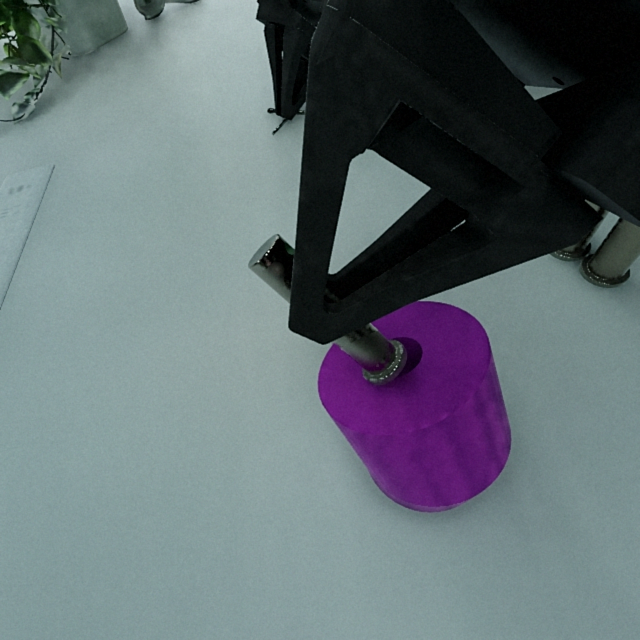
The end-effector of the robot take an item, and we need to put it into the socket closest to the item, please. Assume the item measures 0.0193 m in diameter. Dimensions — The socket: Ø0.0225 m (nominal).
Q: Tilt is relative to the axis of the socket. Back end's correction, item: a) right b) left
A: a

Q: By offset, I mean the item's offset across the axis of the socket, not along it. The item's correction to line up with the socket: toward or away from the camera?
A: Away

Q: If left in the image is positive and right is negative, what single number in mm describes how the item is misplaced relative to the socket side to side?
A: +4.3 mm

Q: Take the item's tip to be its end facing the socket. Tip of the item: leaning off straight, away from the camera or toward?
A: Toward
